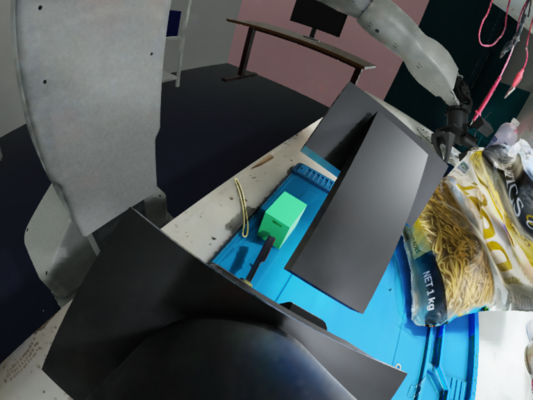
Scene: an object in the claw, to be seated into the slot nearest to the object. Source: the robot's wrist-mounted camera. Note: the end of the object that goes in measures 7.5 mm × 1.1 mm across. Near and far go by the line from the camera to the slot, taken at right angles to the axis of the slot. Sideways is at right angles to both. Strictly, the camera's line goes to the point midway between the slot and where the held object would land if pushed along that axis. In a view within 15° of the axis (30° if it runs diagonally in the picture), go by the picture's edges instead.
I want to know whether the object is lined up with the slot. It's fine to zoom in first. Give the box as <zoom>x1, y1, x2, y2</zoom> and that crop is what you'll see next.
<zoom>210, 180, 310, 280</zoom>
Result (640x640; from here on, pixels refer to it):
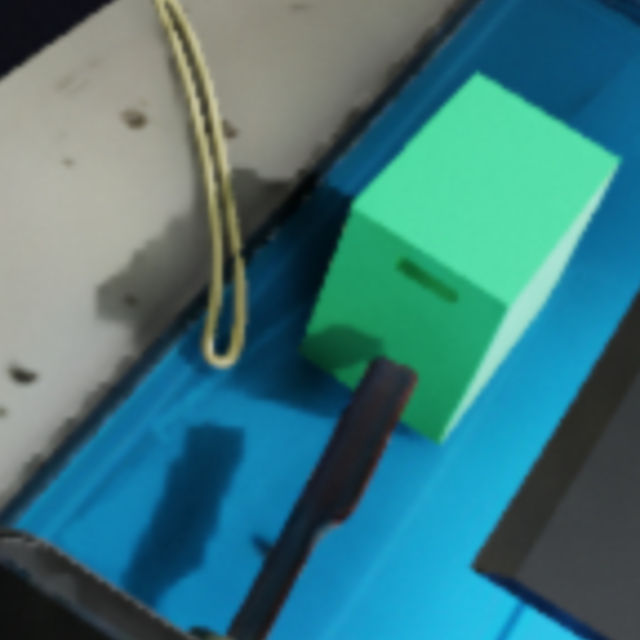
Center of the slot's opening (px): [426, 279]
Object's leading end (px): [400, 362]
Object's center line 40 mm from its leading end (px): [249, 622]
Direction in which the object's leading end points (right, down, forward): [0.43, -0.64, 0.63]
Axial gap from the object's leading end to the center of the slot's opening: 9.1 mm
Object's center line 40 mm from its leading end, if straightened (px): [220, 581]
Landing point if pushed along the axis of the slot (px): [434, 320]
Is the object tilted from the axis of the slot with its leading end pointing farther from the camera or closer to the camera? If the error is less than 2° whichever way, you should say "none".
Closer
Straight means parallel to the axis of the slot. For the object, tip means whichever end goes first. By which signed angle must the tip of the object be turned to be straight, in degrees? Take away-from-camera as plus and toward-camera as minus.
+6°
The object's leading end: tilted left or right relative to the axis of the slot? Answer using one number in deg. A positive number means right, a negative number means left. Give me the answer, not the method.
-8
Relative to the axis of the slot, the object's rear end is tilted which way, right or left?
Right
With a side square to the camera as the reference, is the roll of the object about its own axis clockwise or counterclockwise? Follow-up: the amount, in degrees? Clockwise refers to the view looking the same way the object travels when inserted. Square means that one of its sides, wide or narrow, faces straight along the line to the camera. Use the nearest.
Clockwise, 7°
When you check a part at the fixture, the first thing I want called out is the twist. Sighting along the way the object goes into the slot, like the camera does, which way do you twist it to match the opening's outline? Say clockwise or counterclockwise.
counterclockwise
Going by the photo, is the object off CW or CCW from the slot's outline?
It's off 11° CW.
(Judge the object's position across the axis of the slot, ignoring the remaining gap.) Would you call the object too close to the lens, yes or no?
No
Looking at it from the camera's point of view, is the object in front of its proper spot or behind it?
behind
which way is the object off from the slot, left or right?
right
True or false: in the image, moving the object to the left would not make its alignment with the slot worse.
True
